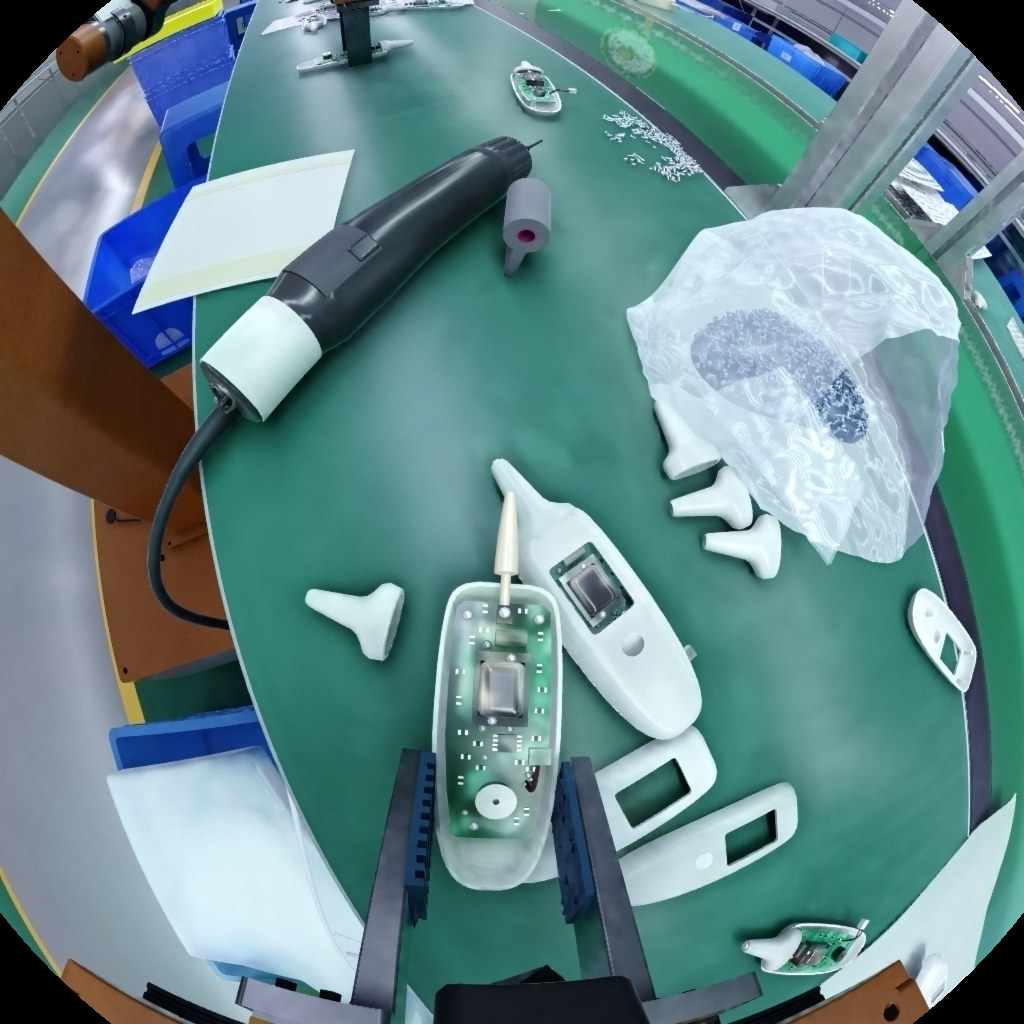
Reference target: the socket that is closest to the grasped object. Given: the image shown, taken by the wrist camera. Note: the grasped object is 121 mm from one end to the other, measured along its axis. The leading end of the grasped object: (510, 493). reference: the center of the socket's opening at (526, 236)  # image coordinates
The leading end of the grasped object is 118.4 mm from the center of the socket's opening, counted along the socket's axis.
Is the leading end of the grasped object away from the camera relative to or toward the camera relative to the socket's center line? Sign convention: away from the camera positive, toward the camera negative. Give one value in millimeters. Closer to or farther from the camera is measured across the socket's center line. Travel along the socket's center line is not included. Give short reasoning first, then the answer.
Leading end at (510, 493), socket at (526, 236)
Gap along the axis ≈ 118.4 mm
Pushed straight in, it lands at (525, 230)
Its miss has a component of 6.0 px toward the camera
Scale that way ≈ 1.69 px/mm
Offset = 6.0 / 1.69 = 3.6 mm
So: -3.6
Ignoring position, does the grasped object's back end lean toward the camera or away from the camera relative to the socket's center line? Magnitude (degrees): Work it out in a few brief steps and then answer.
If it were straight, the grasped object would be seen about 73° from end-on
It's seen about 68° from end-on
Its back end leans 73 - 68 = 5° toward the camera, so its leading end points away from the camera
So: 5° toward
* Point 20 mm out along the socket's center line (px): (524, 266)
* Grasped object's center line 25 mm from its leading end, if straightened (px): (505, 576)
